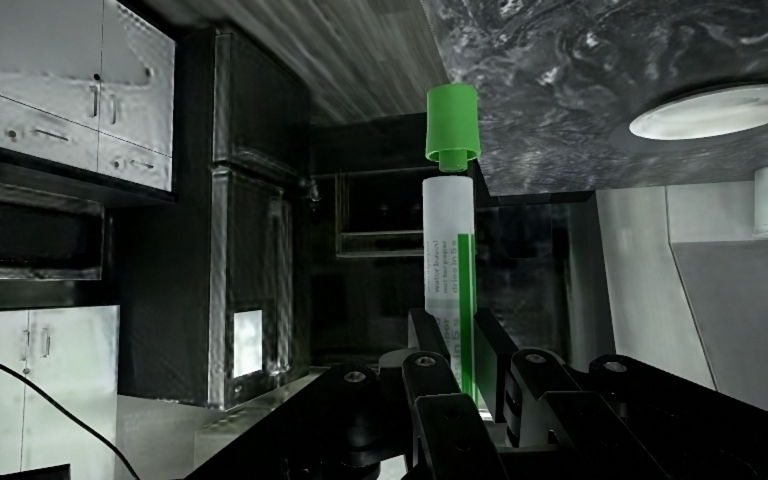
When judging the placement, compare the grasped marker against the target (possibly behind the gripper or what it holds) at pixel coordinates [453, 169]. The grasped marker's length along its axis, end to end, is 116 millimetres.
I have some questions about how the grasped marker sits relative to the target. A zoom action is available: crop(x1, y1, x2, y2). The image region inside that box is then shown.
crop(390, 160, 500, 270)
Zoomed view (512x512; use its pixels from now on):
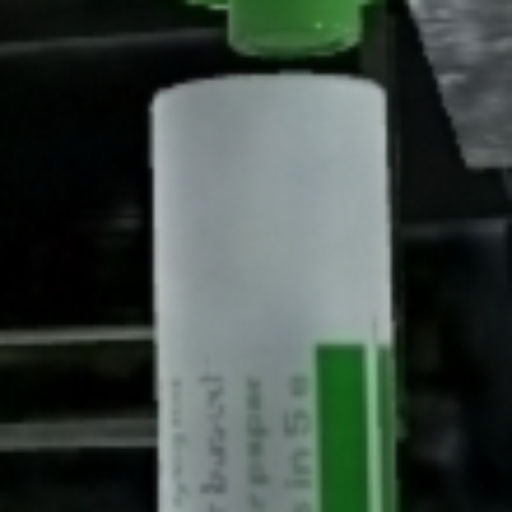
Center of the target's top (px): [294, 45]
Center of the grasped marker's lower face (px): [267, 90]
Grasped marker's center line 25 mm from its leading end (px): [275, 431]
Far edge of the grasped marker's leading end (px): [268, 106]
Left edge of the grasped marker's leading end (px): [151, 95]
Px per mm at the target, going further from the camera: 3.2
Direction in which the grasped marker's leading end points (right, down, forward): [-0.02, -1.00, 0.03]
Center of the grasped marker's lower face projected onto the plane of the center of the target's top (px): [266, 46]
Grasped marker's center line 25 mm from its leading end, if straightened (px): [275, 430]

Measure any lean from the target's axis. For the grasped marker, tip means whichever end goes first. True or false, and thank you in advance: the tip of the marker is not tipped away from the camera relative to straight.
True

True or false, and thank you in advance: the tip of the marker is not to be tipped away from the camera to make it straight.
False
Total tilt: 4°
